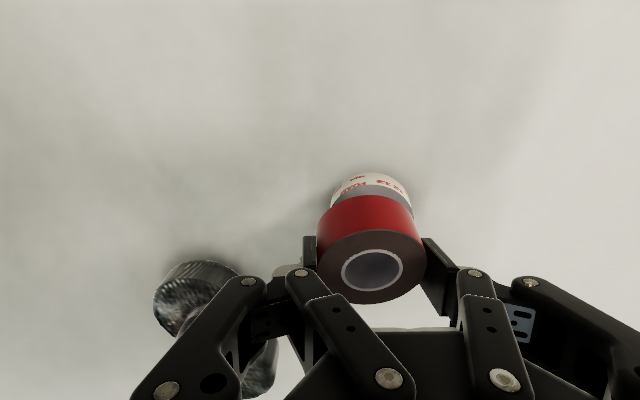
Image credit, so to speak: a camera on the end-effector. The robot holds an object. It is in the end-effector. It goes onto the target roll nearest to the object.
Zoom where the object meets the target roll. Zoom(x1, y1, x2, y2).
zoom(270, 160, 440, 330)
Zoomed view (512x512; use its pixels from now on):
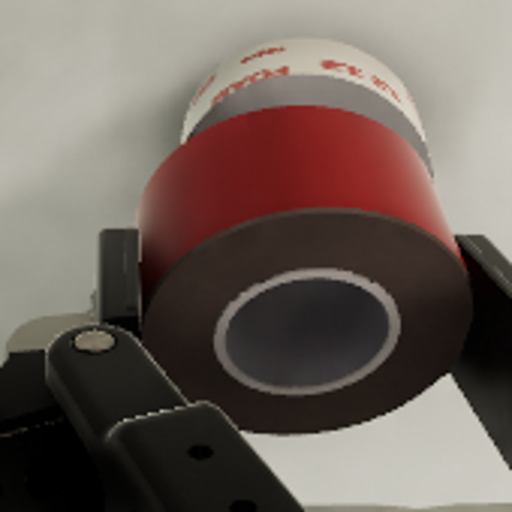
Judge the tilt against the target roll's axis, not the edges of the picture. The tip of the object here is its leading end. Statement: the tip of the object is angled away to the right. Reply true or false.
false
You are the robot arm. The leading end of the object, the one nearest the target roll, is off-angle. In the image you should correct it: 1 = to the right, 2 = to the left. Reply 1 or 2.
1
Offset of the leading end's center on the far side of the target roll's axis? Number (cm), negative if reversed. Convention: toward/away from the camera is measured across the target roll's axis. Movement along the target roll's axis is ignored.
0.35
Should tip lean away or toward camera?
away
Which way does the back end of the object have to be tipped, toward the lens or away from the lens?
Toward the lens
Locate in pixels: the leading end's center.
(285,224)
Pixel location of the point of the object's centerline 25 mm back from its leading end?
(308,333)
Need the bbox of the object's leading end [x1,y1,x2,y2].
[135, 104, 434, 324]
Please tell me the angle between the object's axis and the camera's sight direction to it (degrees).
44.0 degrees
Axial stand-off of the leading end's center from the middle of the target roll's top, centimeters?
0.61 cm
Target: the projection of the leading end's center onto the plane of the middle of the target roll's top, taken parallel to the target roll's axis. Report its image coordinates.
(285,206)
